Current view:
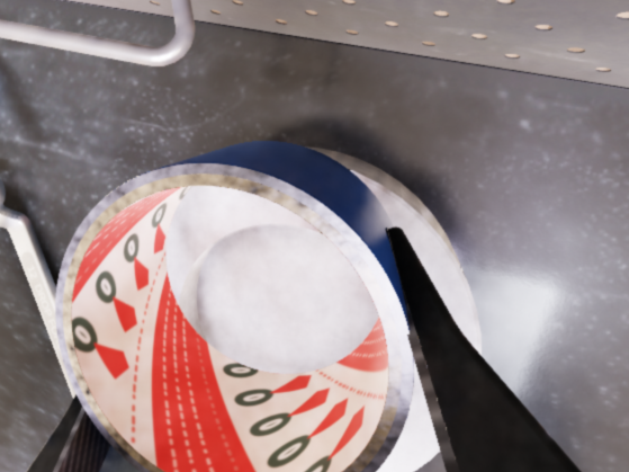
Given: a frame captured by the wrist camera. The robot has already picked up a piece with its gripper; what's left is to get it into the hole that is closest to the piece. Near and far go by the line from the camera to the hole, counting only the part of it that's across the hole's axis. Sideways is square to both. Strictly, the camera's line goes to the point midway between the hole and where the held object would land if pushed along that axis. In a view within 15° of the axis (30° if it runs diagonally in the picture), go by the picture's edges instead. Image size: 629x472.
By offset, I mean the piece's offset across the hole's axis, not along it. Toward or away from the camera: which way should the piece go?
Away from the camera
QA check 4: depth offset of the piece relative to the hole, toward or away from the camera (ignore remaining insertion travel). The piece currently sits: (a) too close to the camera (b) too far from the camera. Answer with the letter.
a
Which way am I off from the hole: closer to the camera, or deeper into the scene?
Closer to the camera.
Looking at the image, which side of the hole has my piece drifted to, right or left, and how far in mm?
Left, 15 mm
